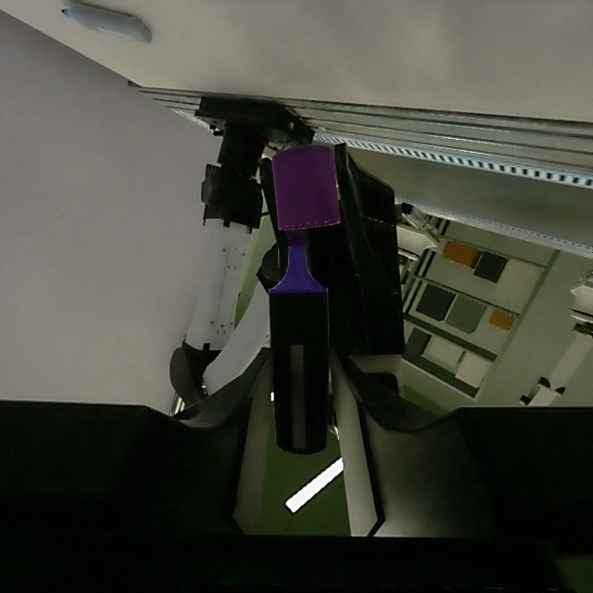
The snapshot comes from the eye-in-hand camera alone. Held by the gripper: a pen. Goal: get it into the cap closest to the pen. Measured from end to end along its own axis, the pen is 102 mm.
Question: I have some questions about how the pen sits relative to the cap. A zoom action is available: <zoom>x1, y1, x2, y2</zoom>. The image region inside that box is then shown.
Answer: <zoom>240, 200, 360, 320</zoom>
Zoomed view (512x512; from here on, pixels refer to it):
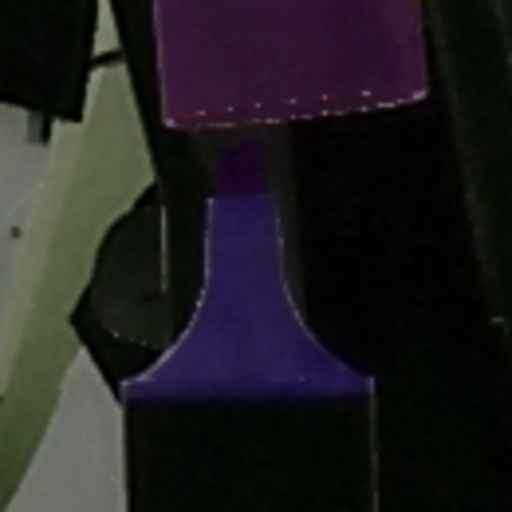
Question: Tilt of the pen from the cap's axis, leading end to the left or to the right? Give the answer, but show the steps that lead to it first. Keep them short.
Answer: Leading end at (242, 136)
30 mm back along its center line: (248, 416)
If it were straight, that would be at (270, 413)
The difference has a component of 21.7 px to the left
At about 9.12 px/mm, that's 21.7 / 9.12 = 2.4 mm
Its back end leans asin(2.4 / 30) = 5° that way, so its leading end points to the right
Final answer: Right
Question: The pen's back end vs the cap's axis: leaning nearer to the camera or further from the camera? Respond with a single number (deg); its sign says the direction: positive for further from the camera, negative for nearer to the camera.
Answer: -4
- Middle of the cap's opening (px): (295, 109)
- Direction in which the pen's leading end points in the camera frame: [-0.02, -1.00, -0.04]
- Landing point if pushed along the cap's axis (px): (241, 124)
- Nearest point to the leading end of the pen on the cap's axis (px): (296, 123)
